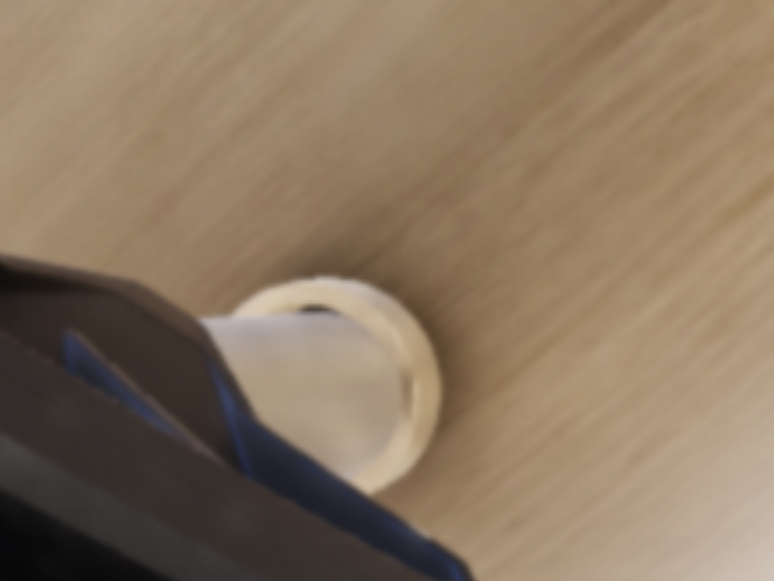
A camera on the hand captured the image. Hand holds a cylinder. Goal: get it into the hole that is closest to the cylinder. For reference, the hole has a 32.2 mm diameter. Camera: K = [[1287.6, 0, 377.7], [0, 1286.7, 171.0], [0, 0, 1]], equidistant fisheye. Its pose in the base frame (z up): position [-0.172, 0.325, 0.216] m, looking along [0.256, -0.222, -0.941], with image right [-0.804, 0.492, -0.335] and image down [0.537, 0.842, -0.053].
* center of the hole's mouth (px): (305, 397)
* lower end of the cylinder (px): (323, 396)
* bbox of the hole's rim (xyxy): [222, 304, 393, 488]
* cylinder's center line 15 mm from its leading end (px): (289, 403)
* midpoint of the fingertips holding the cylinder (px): (82, 398)
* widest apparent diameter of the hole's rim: 185 px
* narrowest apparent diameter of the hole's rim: 168 px
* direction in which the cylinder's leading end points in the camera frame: [0.33, 0.08, 0.94]
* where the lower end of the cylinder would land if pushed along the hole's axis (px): (324, 395)
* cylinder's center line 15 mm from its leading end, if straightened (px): (288, 406)

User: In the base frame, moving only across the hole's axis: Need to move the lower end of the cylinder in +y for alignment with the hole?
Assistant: no

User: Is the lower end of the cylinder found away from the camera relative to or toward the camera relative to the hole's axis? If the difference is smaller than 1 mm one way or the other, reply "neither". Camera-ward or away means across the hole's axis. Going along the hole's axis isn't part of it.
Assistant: toward

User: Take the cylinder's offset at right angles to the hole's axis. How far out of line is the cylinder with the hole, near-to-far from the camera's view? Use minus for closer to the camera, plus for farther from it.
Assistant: -3.5 mm

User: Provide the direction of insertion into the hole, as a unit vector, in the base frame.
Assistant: [0.00, 0.00, -1.00]

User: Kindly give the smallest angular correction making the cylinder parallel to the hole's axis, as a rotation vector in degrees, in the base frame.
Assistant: [-1, 1, 0]

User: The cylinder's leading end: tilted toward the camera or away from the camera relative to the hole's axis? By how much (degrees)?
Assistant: 1° away

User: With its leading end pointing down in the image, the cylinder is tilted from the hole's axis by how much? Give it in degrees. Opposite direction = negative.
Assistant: 1
